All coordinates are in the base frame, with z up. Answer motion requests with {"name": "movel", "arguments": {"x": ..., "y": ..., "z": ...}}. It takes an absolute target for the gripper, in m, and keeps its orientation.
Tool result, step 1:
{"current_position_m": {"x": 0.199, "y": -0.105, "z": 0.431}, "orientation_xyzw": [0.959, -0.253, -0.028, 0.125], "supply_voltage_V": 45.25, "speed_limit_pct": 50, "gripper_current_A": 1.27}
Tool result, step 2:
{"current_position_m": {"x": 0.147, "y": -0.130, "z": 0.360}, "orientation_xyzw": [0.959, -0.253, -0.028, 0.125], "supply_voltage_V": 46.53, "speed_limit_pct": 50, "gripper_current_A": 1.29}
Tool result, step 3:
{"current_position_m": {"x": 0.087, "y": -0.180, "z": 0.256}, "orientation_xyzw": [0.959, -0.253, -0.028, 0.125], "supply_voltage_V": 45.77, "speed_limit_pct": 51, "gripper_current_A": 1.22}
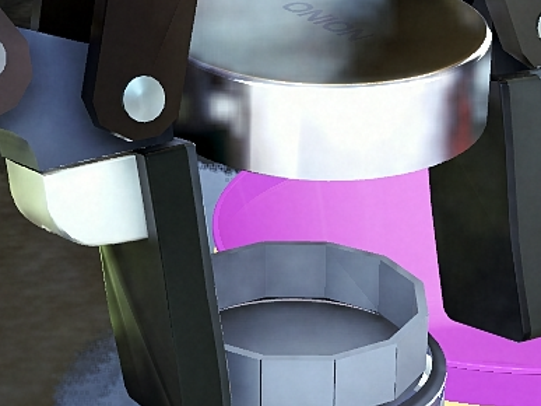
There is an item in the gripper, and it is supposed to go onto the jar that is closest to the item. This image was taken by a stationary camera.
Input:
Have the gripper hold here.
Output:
{"name": "movel", "arguments": {"x": 0.087, "y": -0.180, "z": 0.256}}
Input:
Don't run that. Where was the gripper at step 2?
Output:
{"x": 0.147, "y": -0.130, "z": 0.360}
